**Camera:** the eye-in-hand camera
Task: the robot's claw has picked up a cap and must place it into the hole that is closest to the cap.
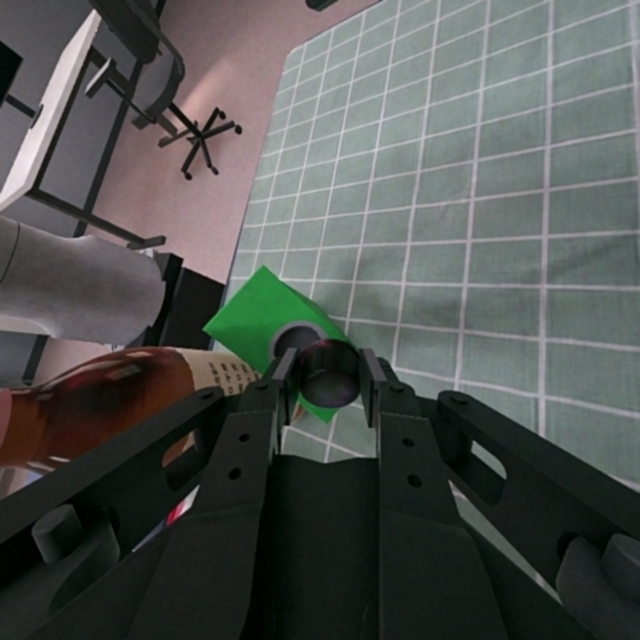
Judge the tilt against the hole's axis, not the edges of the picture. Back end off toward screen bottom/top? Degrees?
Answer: Toward screen bottom, 32°
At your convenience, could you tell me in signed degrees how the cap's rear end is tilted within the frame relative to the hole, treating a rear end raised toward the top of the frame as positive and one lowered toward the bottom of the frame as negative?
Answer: -32°
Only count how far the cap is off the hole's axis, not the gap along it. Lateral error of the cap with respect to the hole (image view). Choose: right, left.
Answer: Right
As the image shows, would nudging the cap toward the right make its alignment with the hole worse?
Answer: Yes
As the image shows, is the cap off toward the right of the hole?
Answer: Yes
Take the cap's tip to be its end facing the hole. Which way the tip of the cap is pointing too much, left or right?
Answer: It points too much to the right.
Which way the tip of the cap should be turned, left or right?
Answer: It should be turned to the left.
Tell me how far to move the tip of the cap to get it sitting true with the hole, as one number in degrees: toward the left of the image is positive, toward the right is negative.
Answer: 13°
